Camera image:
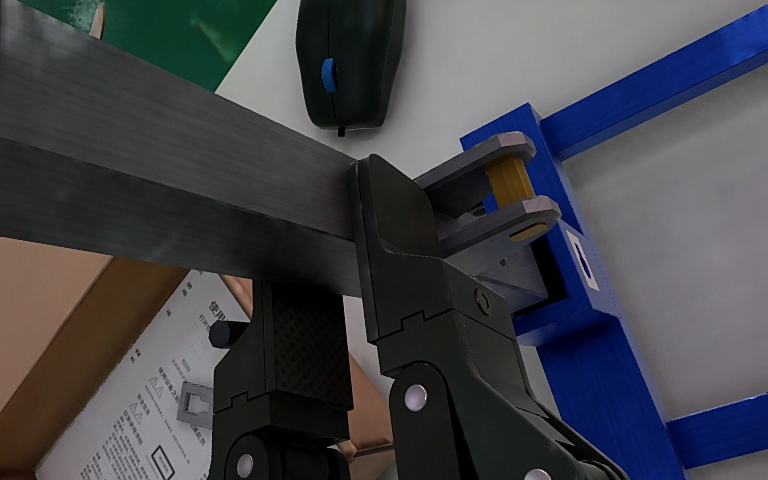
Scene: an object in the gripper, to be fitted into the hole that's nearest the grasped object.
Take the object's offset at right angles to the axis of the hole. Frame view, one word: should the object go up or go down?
up
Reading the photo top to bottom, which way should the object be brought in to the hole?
Toward the top
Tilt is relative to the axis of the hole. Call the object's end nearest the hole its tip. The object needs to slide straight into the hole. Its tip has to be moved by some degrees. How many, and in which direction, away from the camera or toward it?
4 degrees, away from the camera.
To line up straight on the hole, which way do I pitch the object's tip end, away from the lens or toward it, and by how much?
Away from the lens, 4°
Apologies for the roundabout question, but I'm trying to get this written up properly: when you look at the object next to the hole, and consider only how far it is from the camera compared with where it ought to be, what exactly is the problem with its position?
It's too far from the camera
